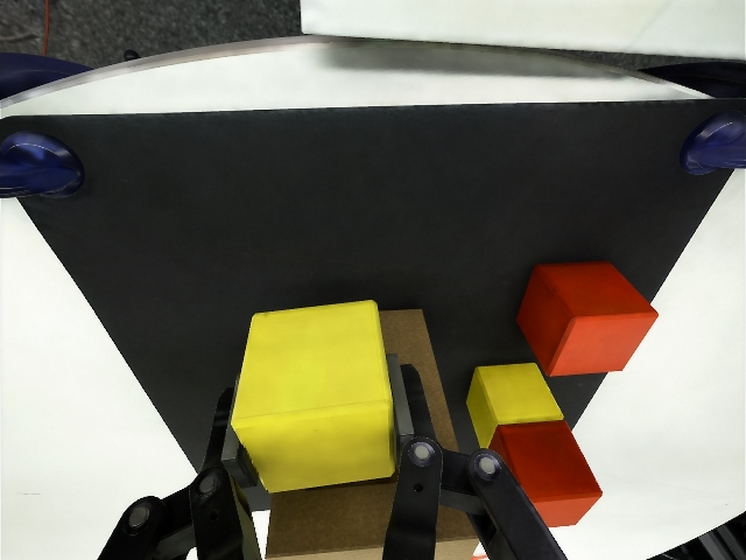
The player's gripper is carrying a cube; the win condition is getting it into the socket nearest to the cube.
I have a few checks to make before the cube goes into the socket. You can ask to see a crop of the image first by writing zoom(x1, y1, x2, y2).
zoom(220, 220, 560, 560)
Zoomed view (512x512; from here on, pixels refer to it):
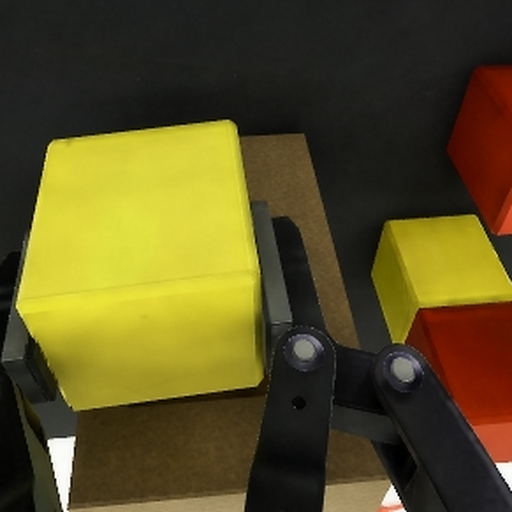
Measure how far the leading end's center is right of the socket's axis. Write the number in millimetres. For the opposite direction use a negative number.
-11
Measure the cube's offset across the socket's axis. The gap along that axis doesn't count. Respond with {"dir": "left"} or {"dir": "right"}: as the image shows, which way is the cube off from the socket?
{"dir": "left"}
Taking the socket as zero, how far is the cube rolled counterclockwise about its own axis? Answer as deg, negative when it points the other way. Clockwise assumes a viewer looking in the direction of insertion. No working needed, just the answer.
1
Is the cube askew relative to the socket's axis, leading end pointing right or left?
Right
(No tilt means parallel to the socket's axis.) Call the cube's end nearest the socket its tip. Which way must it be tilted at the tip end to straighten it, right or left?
left
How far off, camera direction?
10 mm too close to the camera.
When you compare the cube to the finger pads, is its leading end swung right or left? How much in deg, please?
0°
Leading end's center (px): (165, 311)
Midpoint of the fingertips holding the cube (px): (153, 222)
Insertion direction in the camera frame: [-0.01, 0.77, 0.63]
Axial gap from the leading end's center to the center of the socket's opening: 23 mm
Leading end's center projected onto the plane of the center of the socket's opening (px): (170, 351)
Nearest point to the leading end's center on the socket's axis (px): (202, 275)
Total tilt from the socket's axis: 4°
